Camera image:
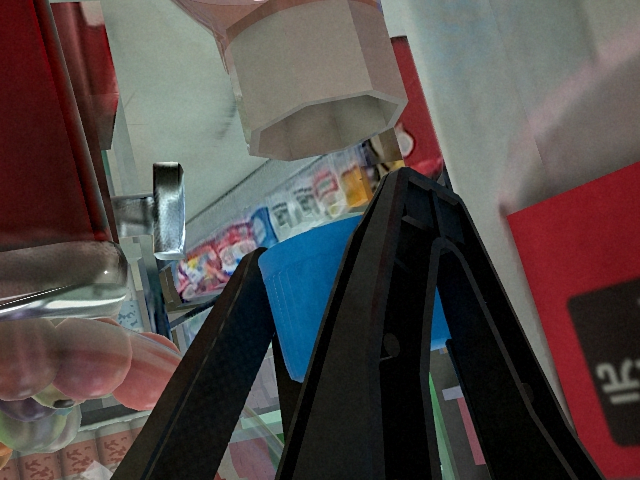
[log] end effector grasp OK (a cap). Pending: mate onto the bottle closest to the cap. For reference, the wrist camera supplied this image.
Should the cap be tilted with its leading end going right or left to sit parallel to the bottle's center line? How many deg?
Left, 0.3 degrees

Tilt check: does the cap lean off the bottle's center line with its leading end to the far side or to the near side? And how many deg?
Far side, 0.2 degrees

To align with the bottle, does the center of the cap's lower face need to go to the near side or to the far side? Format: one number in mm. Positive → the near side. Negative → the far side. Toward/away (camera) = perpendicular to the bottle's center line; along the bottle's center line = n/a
7.7

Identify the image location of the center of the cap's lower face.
(354, 238)

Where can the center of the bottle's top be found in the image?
(326, 128)

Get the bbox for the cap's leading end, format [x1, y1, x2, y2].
[257, 204, 451, 267]

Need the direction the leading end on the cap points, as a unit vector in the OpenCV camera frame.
[-0.24, -0.95, 0.20]

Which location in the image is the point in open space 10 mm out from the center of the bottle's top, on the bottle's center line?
(343, 190)

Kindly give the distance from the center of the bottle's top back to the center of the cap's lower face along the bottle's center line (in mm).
16.0 mm

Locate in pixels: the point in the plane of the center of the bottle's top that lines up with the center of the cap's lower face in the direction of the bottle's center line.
(329, 144)

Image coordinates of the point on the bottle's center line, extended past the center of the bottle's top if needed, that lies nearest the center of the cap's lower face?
(353, 228)

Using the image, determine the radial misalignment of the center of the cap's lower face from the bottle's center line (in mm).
7.7 mm
